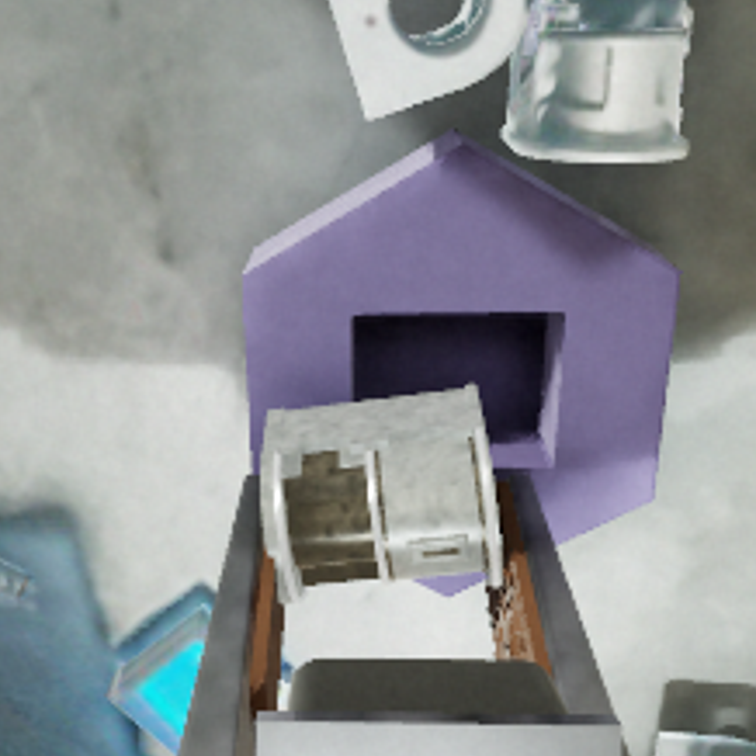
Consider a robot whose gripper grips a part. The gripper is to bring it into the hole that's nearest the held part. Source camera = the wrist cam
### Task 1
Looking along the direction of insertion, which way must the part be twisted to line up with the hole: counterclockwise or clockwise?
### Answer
clockwise

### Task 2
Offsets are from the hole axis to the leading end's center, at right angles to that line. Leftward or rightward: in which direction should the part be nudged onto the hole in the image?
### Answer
Rightward

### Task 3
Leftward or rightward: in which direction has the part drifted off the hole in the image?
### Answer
Leftward

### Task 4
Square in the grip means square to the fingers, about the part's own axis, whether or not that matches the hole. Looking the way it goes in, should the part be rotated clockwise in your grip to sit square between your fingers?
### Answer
Yes

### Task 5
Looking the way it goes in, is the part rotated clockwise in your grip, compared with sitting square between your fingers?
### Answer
No

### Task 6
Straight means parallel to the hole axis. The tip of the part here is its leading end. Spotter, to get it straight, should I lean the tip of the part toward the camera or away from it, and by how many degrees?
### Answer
Away from the camera, 9°

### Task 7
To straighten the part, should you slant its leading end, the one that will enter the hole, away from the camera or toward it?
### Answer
away

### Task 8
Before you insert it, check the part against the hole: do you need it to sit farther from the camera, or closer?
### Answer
Closer
